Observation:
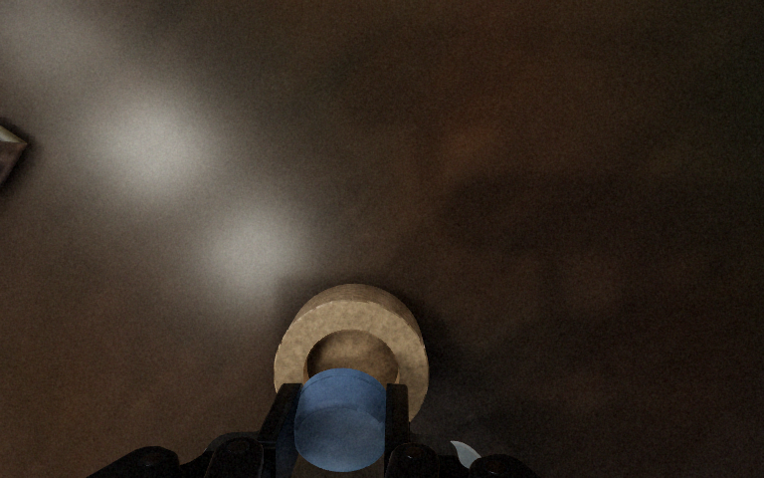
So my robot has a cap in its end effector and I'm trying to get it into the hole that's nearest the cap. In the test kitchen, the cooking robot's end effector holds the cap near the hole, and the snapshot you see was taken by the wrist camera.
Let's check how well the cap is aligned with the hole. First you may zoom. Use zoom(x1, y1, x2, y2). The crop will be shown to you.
zoom(260, 288, 450, 478)
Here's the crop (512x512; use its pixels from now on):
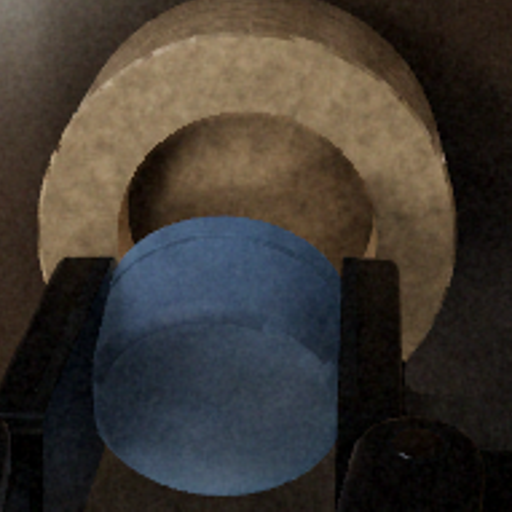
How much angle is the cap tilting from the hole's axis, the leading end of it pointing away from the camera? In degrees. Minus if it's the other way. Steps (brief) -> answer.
If it were straight, the cap would be seen about 27° from end-on
It's seen about 44° from end-on
Its rear end leans 44 - 27 = 17° further from the camera, so its leading end points nearer to the camera
Final answer: -17
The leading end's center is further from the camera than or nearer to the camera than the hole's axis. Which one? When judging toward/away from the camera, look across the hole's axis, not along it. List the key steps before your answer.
Leading end at (228, 310), hole at (247, 236)
Gap along the axis ≈ 18.0 mm
Pushed straight in, it lands at (238, 248)
Its miss has a component of 12.9 px further from the camera
Scale that way ≈ 6.77 px/mm
Offset = 12.9 / 6.77 = 1.9 mm
Final answer: Further
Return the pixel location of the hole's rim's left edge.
(118, 217)
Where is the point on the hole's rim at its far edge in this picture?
(228, 357)
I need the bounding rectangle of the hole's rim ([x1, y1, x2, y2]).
[118, 112, 376, 357]
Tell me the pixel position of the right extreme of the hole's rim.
(375, 255)
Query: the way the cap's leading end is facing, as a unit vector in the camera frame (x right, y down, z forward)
[0.02, -0.42, 0.91]
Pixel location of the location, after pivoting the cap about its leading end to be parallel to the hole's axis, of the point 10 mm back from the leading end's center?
(221, 350)
